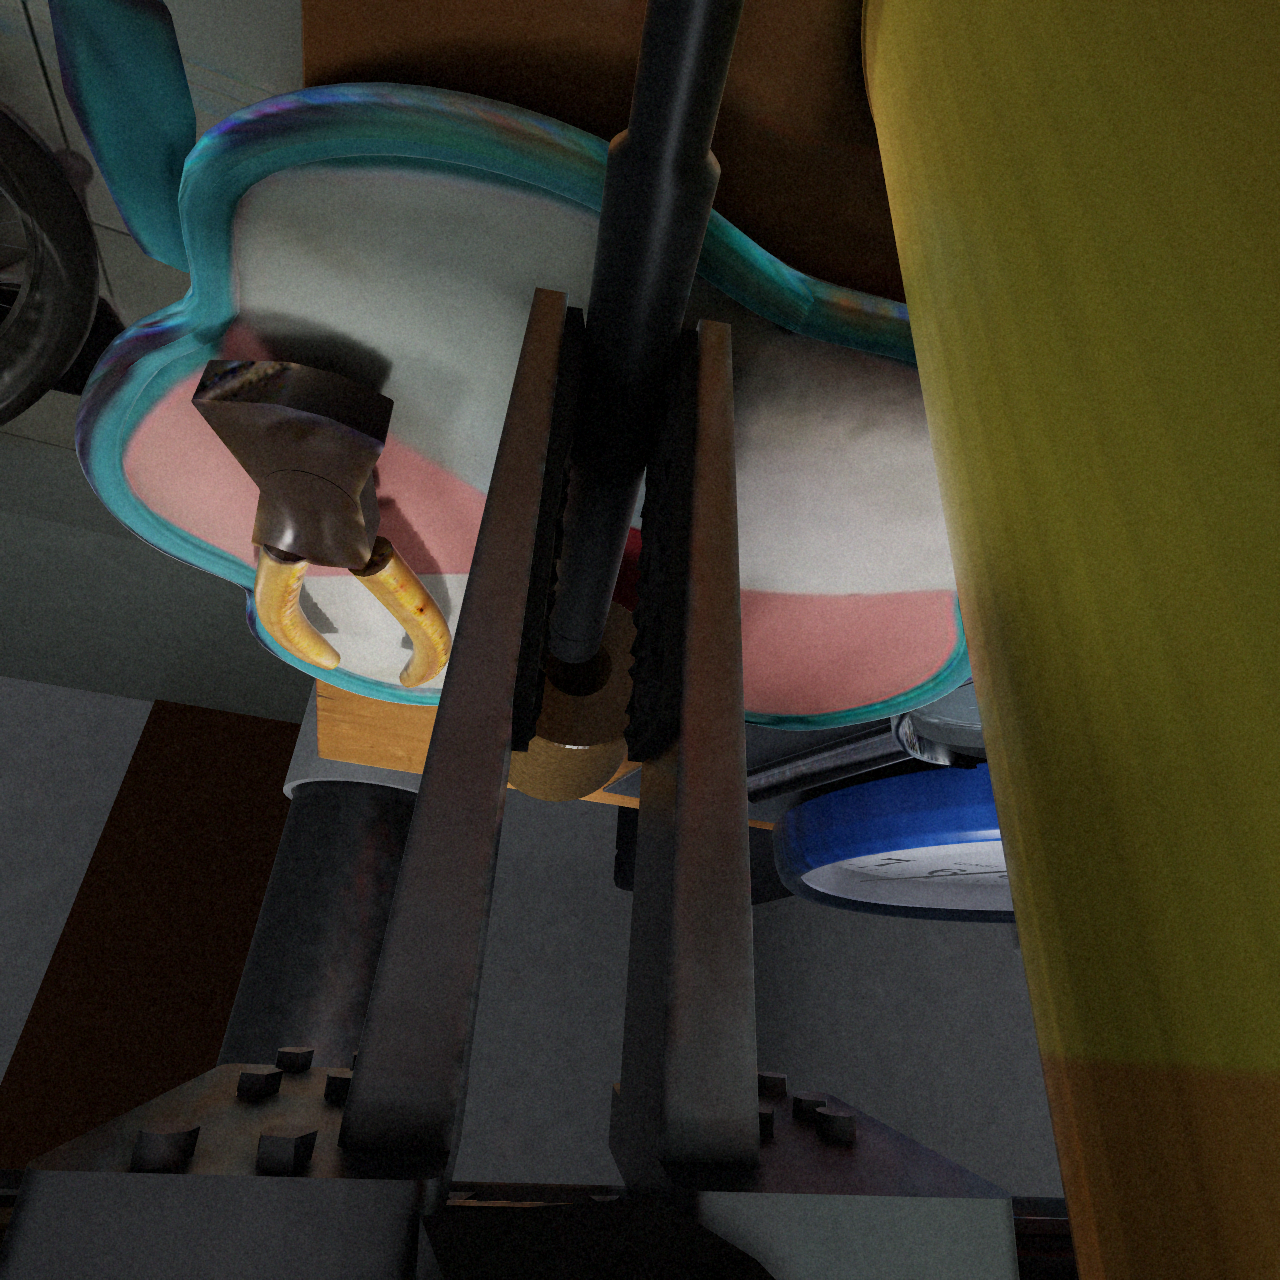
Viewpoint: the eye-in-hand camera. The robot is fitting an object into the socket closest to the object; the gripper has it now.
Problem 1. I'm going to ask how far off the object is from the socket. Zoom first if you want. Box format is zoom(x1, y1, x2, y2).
zoom(440, 490, 660, 710)
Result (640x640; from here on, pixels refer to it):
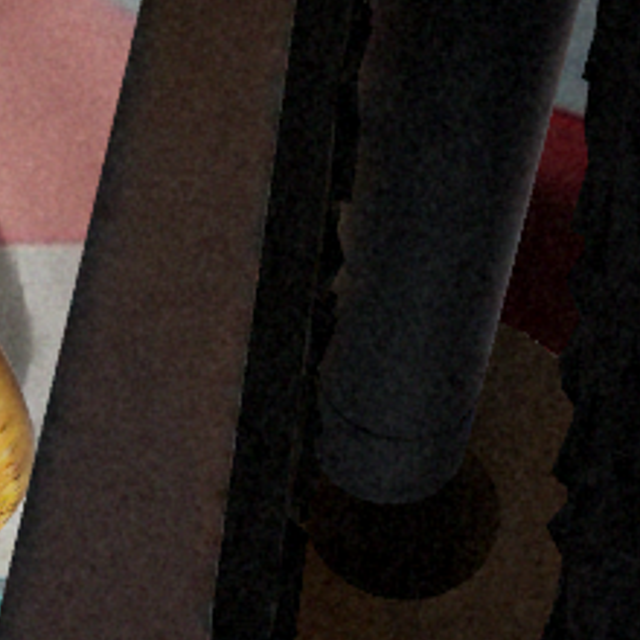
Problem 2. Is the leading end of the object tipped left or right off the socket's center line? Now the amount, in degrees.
Right, 2°
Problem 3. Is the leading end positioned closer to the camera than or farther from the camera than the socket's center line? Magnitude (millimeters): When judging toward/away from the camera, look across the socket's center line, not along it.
Farther, 1.5 mm
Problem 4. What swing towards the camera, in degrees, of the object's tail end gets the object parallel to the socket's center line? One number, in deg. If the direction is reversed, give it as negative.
2
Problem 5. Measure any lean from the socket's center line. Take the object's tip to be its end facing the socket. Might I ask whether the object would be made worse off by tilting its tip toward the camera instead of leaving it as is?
Yes
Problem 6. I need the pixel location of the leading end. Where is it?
(387, 438)
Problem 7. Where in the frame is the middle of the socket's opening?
(402, 508)
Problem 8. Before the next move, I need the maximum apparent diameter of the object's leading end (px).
158 px
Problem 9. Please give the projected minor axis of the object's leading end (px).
136 px
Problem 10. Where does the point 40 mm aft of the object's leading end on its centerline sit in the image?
(453, 95)
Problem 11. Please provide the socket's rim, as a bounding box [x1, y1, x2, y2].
[302, 420, 499, 600]
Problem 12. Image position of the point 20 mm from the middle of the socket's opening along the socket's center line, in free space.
(439, 384)
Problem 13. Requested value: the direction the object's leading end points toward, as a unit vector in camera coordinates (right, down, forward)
[-0.17, 0.49, 0.85]
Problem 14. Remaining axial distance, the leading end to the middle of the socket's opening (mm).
7.7 mm
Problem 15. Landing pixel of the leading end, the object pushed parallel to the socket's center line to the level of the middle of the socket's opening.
(375, 483)
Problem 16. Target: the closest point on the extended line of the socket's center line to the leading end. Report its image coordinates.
(415, 464)
